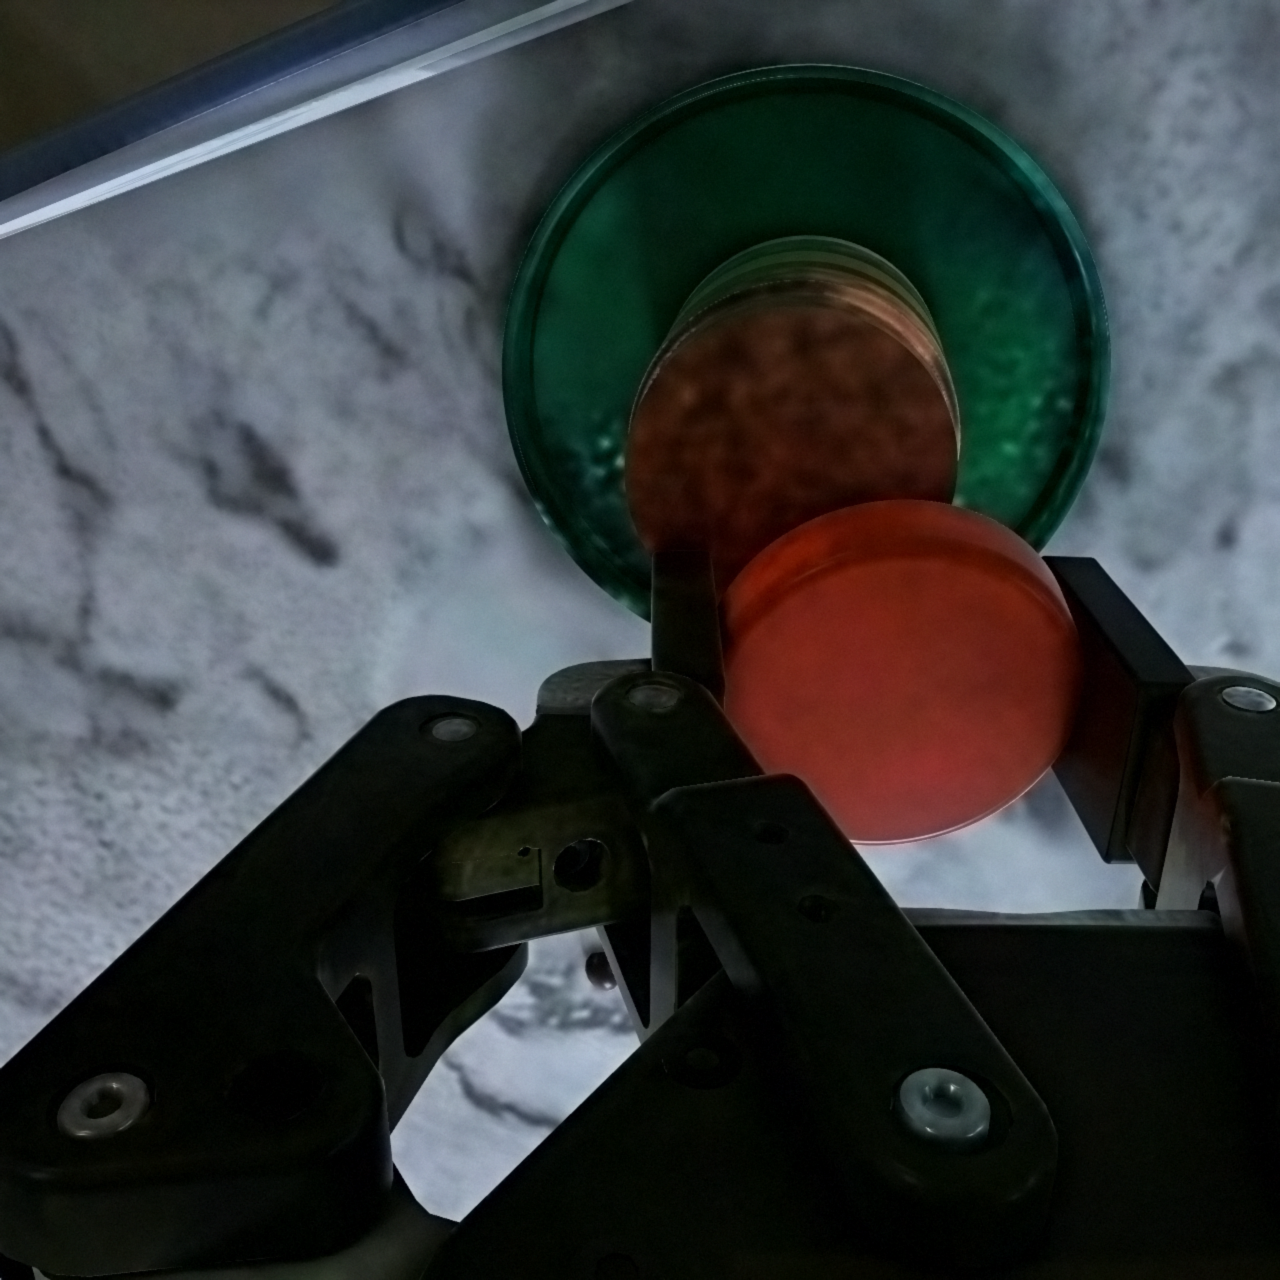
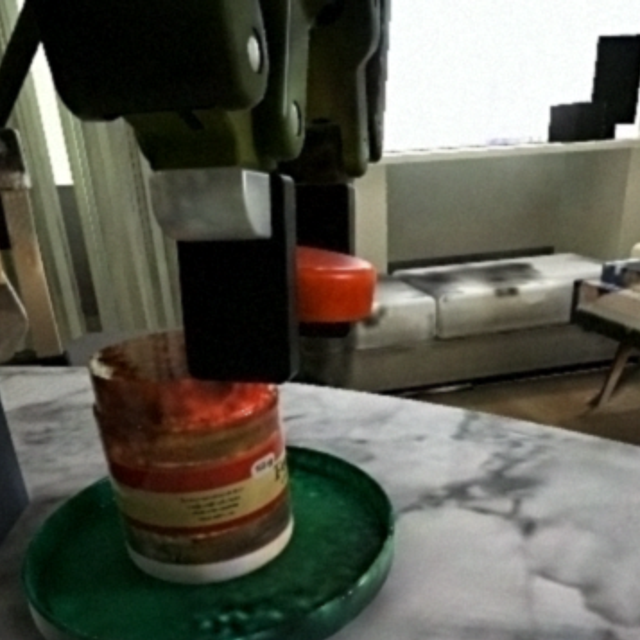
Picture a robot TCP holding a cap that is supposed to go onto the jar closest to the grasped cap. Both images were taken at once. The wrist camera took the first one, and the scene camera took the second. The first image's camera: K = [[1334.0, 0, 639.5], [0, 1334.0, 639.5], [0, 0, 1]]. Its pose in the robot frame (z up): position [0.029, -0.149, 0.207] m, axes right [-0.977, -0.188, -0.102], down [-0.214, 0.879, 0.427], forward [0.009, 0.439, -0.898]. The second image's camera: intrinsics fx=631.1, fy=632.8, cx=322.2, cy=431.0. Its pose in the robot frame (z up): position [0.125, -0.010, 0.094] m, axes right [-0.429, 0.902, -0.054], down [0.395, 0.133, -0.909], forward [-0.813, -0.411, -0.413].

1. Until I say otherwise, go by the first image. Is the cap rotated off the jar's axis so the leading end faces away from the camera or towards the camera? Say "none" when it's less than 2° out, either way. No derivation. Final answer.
Towards

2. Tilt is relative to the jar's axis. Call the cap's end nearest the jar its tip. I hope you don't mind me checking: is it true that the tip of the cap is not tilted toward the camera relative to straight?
No

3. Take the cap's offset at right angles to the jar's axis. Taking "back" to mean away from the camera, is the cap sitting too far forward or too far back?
too far back

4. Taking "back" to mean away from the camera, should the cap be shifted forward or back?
forward

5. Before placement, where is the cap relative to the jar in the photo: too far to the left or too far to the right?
It's too far to the right.
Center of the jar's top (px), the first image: (788, 474)
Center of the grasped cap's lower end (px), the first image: (882, 659)
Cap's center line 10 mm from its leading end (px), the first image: (895, 710)
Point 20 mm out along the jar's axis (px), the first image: (787, 534)
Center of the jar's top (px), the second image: (178, 351)
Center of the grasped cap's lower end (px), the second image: (276, 300)
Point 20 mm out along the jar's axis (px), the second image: (164, 259)
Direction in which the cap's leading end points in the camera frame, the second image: [-0.12, 0.92, 0.37]
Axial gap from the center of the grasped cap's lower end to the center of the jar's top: 8.8 mm
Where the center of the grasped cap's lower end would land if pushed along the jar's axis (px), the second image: (279, 337)
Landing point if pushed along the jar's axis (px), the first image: (878, 628)

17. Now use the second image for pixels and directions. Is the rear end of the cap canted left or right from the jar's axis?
Right
